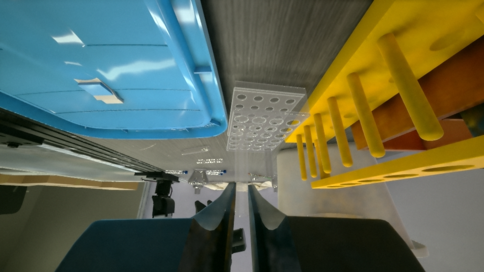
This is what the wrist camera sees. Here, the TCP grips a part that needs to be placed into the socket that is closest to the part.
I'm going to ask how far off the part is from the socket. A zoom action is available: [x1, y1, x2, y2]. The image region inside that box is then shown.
[190, 80, 290, 180]
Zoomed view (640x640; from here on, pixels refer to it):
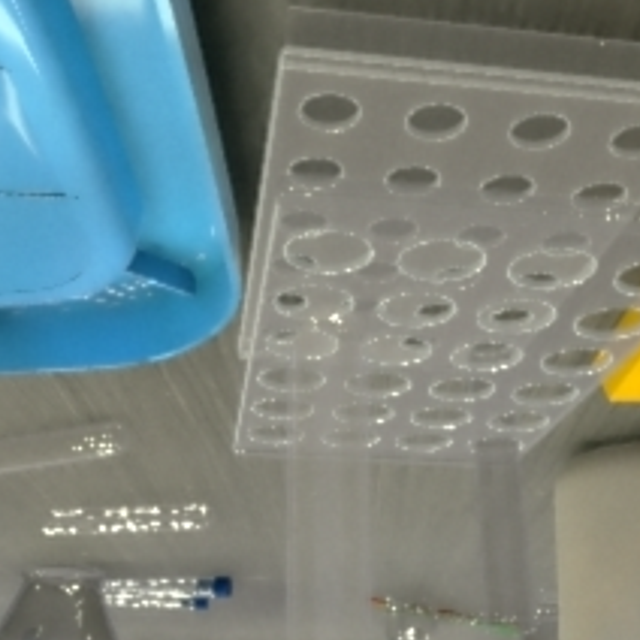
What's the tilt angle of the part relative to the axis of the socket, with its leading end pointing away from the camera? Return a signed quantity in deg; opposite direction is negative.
-12
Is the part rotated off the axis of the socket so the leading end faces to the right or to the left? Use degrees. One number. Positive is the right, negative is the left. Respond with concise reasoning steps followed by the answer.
Leading end at (327, 304)
30 mm back along its center line: (328, 506)
If it were straight, that would be at (325, 499)
The difference has a component of 3.1 px to the right
At about 7.07 px/mm, that's 3.1 / 7.07 = 0.4 mm
Its rear end leans asin(0.4 / 30) = 1° that way, so its leading end points to the left
Answer: -1
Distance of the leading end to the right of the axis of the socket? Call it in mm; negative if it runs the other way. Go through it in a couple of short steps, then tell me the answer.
Leading end at (327, 304), socket at (328, 253)
Gap along the axis ≈ 12.1 mm
Pushed straight in, it lands at (327, 233)
Its miss has a component of 0.8 px to the left
Scale that way ≈ 6.35 px/mm
Offset = 0.8 / 6.35 = 0.1 mm
Answer: -0.1
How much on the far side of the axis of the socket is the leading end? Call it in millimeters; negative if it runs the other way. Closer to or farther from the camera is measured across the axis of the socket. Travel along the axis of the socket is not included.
-6.5
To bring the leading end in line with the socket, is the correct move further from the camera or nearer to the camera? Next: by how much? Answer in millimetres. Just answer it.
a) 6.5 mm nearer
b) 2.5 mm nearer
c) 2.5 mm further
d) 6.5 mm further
d
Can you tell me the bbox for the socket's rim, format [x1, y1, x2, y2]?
[286, 232, 371, 273]
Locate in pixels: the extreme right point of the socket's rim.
(371, 254)
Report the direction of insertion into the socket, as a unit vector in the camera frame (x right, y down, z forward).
[0.01, -0.92, 0.38]
